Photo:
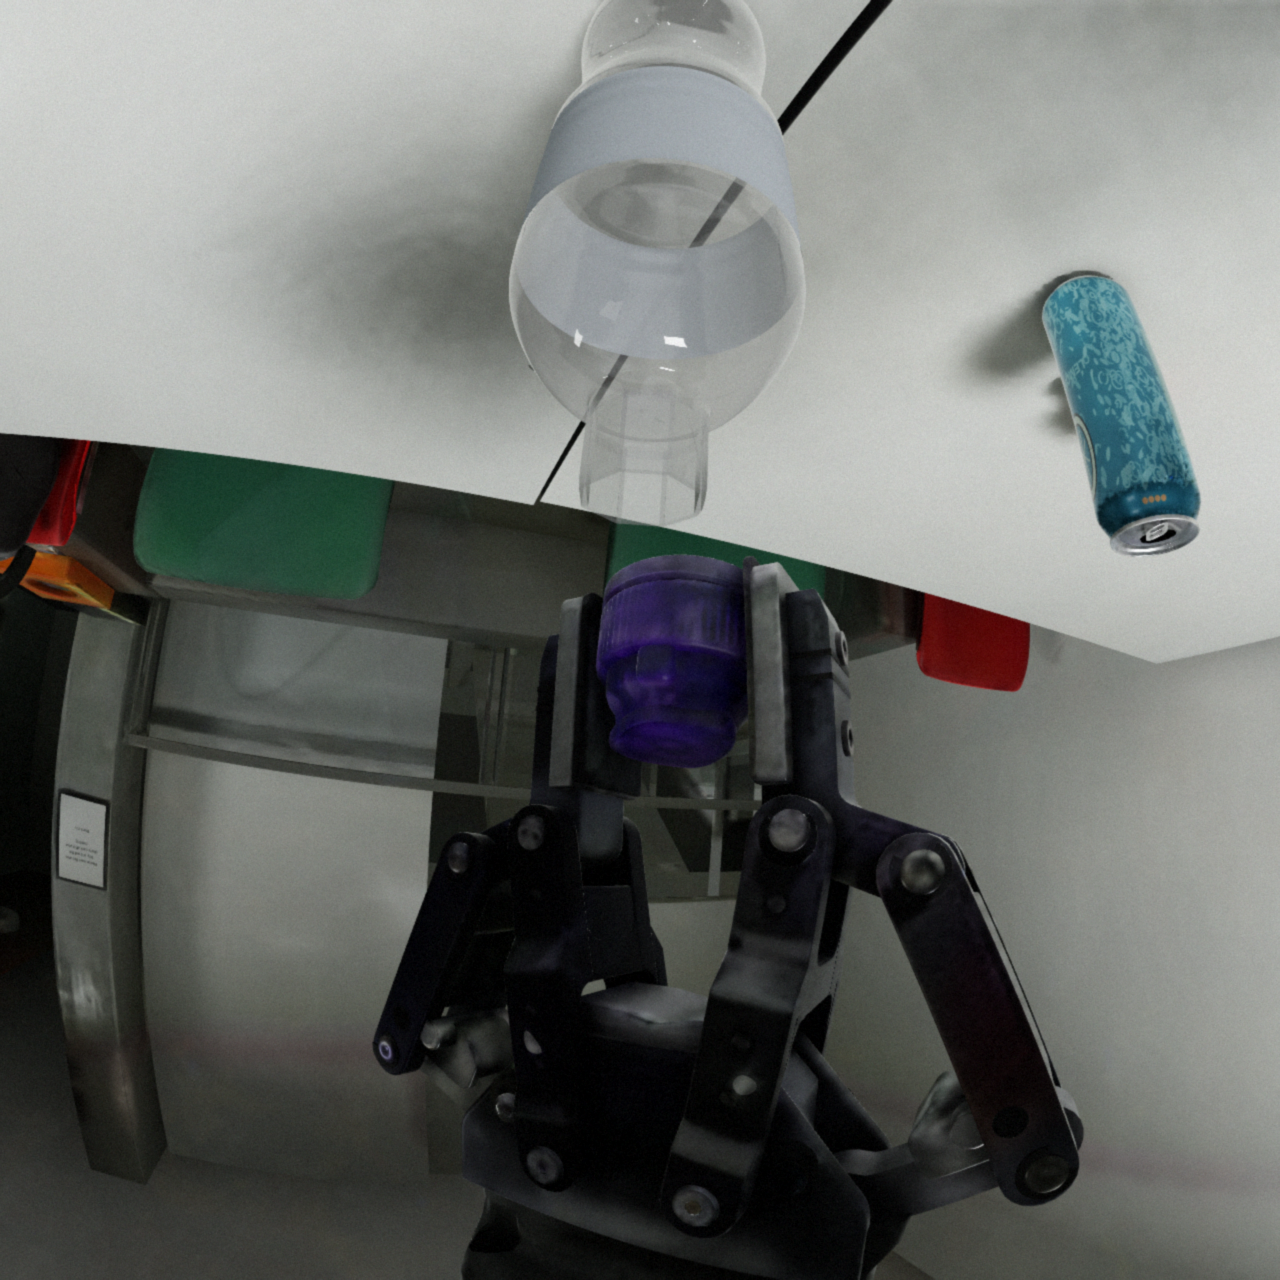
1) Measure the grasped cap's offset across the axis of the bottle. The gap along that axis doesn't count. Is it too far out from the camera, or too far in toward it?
Too far in toward the camera, 0.9 mm.

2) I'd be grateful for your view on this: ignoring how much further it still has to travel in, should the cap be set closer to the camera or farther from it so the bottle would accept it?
farther

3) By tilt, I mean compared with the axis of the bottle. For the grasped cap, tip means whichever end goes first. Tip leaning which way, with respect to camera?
Away from the camera.

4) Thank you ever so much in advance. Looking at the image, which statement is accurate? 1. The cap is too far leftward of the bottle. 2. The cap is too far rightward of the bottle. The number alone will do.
2

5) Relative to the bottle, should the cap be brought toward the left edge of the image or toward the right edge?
It should be brought toward the left edge.

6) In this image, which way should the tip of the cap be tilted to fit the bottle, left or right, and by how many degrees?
Left, 3 degrees
